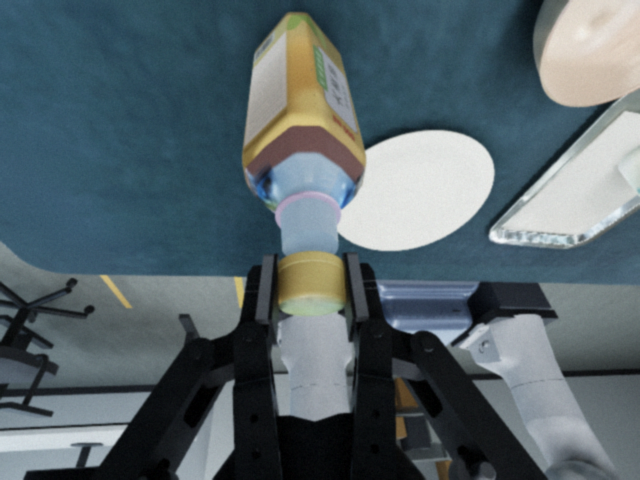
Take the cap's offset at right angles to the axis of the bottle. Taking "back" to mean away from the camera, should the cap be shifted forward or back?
forward
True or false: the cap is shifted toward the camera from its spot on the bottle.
False
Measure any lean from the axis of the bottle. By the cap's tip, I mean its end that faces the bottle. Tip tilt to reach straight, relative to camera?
8° away from the camera.
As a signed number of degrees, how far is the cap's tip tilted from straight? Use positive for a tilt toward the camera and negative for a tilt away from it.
+8°
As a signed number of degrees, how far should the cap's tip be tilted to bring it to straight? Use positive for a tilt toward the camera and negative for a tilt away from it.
-8°
